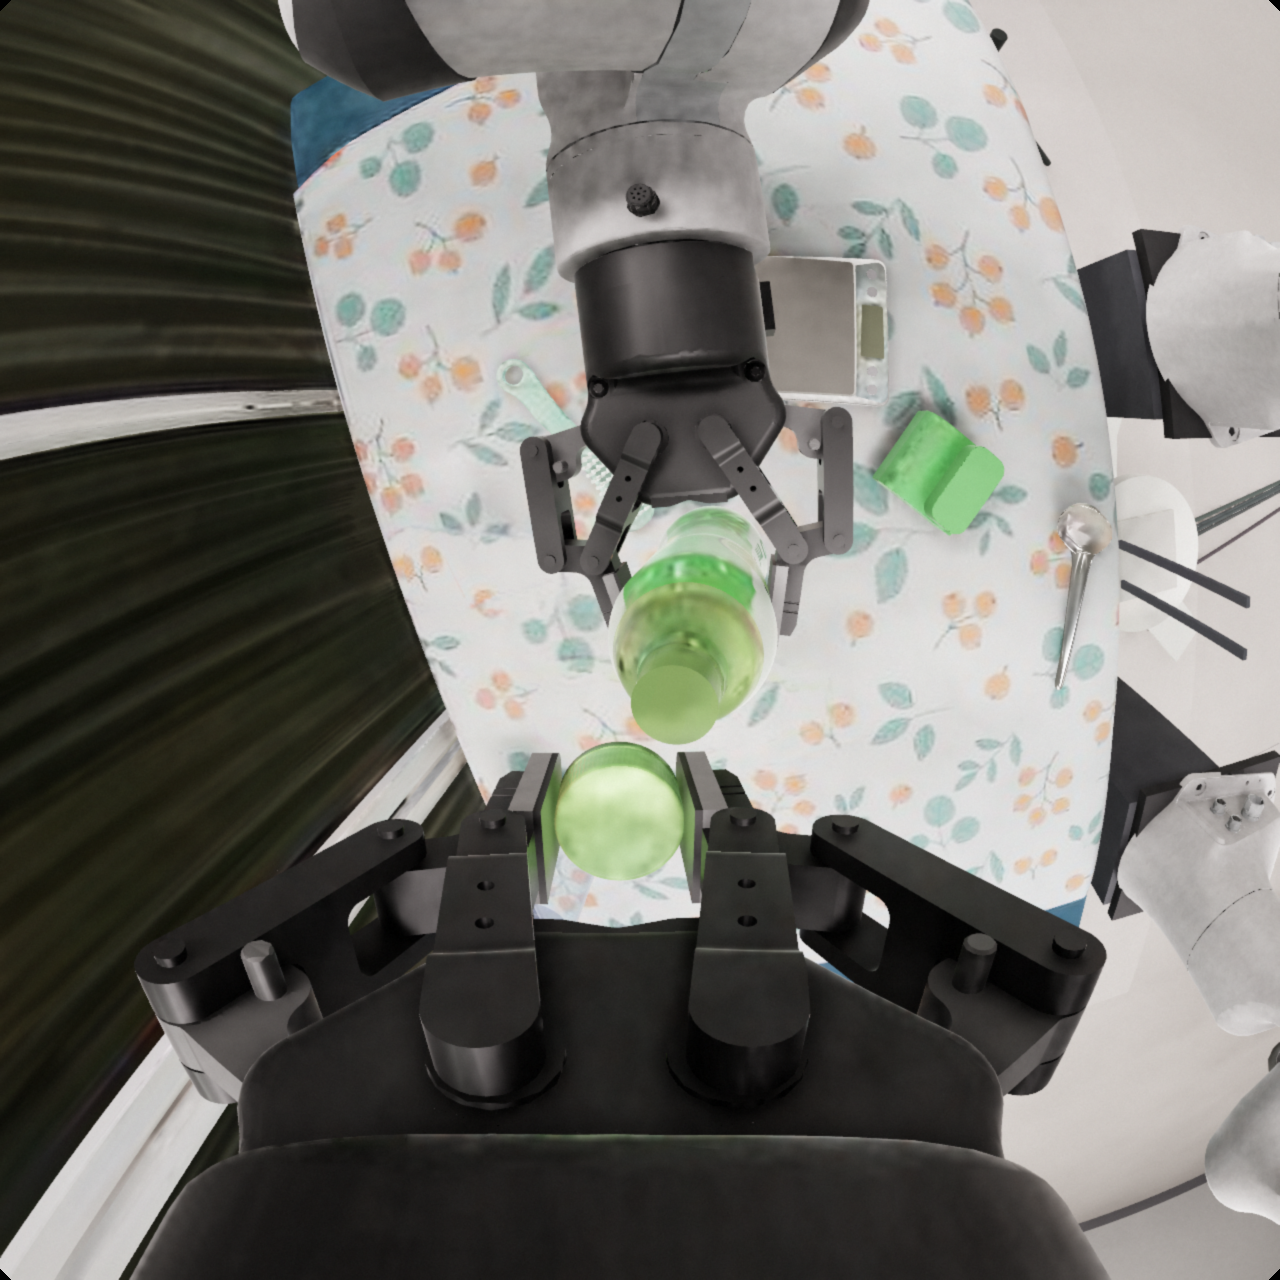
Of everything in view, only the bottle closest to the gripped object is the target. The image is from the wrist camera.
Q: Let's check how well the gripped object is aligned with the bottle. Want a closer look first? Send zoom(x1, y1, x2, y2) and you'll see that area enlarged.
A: zoom(470, 560, 800, 890)
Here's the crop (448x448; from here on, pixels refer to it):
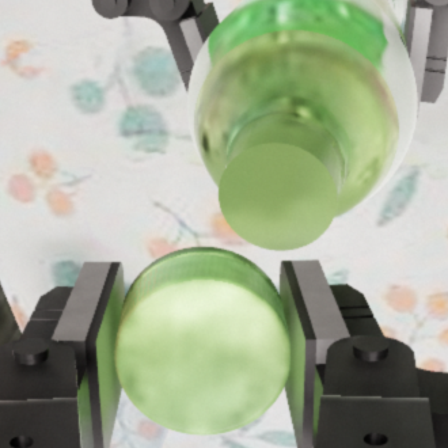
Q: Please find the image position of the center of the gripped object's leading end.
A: [202, 324]
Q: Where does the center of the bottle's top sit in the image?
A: [277, 198]
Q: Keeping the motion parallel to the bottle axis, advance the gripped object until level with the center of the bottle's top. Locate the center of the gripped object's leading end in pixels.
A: [232, 242]
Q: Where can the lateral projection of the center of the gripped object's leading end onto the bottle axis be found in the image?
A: [255, 276]
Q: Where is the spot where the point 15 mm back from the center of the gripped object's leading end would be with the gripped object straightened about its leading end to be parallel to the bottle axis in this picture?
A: [185, 372]
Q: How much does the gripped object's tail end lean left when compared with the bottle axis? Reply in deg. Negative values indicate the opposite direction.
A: -8
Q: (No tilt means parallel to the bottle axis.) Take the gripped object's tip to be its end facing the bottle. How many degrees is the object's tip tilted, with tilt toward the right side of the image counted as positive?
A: -8°
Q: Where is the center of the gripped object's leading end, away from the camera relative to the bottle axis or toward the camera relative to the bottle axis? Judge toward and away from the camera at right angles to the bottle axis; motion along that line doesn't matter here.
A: away
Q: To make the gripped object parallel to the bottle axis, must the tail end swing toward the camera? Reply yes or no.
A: no
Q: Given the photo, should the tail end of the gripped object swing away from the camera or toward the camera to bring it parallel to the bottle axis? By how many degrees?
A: away, 15 degrees
